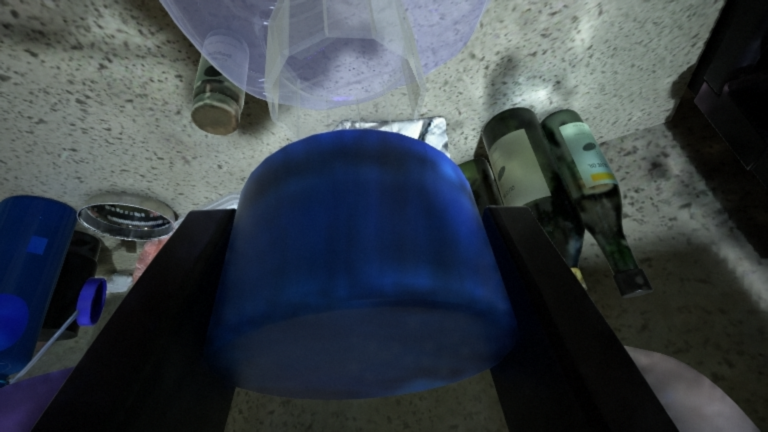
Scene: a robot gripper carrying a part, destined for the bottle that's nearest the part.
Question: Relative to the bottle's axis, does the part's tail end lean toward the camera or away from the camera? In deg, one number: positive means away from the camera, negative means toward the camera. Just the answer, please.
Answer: -10
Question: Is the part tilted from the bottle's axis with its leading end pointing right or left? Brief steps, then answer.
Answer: Leading end at (358, 217)
20 mm back along its center line: (364, 321)
If it were straight, that would be at (369, 327)
The difference has a component of 4.6 px left
At about 6.49 px/mm, that's 4.6 / 6.49 = 0.7 mm
Its tail end leans asin(0.7 / 20) = 2° that way, so its leading end points right
So: right
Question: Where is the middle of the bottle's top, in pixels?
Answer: (348, 105)
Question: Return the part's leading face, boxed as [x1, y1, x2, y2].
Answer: [240, 124, 470, 273]
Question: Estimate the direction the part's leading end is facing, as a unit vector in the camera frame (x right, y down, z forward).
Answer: [-0.08, -0.78, 0.62]
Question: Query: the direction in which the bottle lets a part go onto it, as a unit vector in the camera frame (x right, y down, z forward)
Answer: [-0.12, -0.87, 0.47]
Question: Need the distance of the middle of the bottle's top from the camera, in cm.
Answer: 8.2 cm
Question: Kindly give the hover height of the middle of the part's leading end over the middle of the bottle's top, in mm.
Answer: 29.5 mm
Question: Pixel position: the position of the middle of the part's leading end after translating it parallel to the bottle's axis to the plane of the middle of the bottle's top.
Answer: (348, 104)
